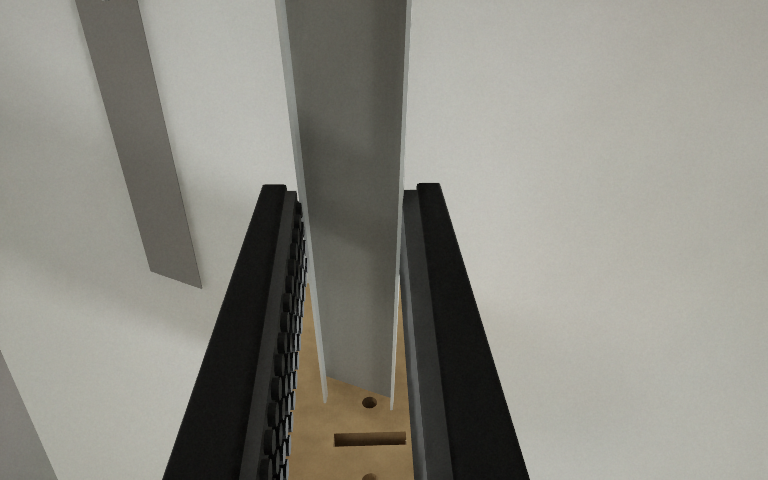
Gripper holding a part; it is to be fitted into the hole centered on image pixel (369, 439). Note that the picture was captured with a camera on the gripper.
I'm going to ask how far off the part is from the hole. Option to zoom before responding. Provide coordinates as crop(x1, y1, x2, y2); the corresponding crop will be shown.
crop(180, 150, 510, 480)
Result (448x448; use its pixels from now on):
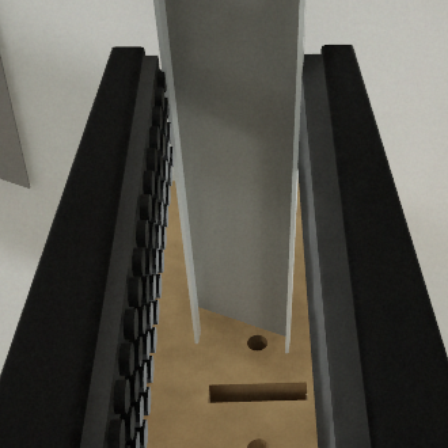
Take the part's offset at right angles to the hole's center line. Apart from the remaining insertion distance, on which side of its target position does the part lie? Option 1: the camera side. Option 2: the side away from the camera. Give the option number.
2
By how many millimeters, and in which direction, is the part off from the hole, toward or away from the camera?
7.1 mm away from the camera
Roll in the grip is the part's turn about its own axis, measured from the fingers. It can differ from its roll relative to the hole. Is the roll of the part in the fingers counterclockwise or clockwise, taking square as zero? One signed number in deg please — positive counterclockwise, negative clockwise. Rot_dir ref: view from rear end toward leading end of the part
-8
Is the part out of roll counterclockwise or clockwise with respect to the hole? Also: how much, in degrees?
clockwise, 8 deg
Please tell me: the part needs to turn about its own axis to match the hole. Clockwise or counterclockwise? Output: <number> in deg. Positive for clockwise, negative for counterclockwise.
-8
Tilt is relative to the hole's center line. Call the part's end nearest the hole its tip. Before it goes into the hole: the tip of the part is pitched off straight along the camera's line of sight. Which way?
Away from the lens
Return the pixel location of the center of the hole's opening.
(257, 392)
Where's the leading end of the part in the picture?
(242, 340)
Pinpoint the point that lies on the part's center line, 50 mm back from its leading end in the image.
(237, 187)
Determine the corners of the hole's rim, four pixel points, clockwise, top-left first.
(209, 384), (306, 382), (307, 399), (208, 402)
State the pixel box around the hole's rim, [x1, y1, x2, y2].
[208, 382, 307, 402]
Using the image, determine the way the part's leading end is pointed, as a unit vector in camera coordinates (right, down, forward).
[-0.01, 0.69, 0.72]
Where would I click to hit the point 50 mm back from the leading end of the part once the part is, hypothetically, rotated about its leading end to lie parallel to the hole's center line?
(233, 139)
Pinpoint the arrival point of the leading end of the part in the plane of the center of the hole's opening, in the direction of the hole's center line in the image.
(244, 365)
